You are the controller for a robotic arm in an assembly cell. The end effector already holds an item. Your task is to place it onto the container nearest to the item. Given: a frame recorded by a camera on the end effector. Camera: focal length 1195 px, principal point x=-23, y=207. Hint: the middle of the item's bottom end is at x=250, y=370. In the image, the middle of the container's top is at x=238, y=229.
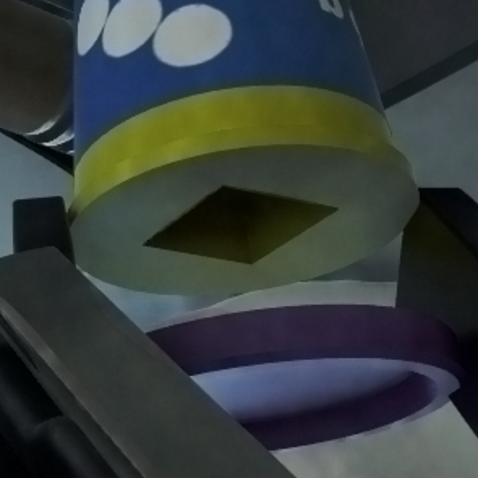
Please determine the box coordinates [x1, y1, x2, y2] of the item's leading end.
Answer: [56, 302, 456, 421]

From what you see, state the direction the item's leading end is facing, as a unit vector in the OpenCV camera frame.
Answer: [-0.07, -0.91, 0.41]

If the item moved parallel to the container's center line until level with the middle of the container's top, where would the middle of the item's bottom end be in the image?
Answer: x=230, y=232

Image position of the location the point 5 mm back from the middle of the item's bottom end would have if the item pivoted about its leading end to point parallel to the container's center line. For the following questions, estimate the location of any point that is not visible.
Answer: x=255, y=407

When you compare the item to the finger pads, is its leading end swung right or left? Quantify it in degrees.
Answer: left, 2.2 deg

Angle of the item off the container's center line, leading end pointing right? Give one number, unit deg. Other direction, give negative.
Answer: -1.2

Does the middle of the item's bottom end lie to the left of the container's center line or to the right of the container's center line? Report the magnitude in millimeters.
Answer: left, 1 mm

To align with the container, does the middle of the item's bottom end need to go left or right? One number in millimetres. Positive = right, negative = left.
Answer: 1

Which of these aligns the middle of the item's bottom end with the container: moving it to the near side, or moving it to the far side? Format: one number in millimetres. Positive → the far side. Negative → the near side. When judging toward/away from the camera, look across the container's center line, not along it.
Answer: -1

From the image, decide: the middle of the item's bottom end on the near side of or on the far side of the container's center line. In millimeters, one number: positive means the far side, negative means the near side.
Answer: 1

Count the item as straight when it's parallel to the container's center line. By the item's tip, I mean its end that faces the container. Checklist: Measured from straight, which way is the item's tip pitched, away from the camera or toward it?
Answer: The tip is pitched 2.4° toward the camera.

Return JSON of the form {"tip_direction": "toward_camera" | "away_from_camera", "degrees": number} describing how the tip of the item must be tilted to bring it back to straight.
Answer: {"tip_direction": "away_from_camera", "degrees": 2.4}
